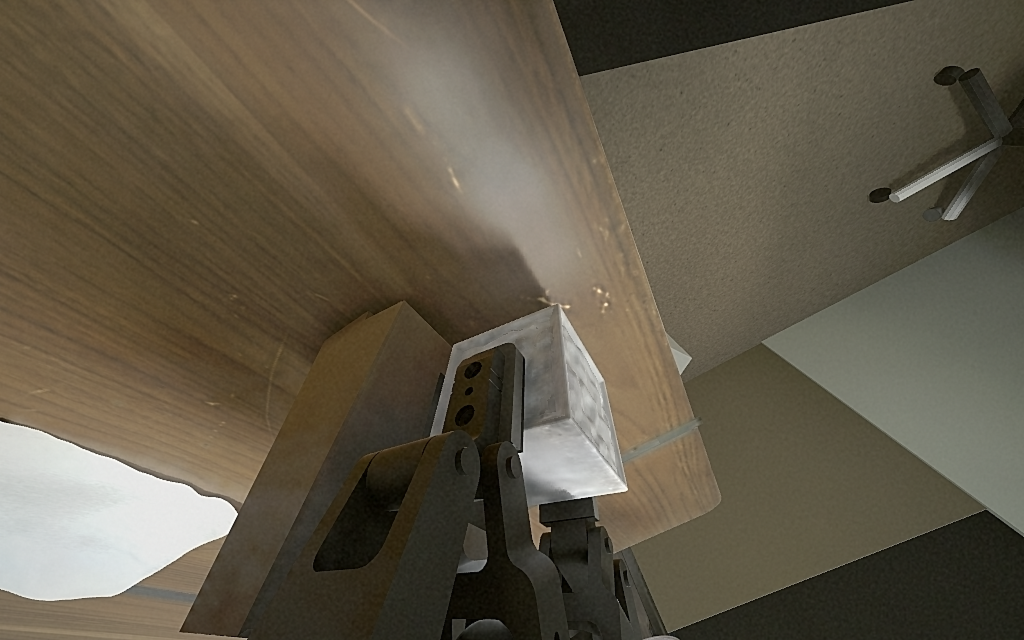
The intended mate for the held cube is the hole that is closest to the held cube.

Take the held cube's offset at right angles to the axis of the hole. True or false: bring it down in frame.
True
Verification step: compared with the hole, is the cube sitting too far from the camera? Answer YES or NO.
NO
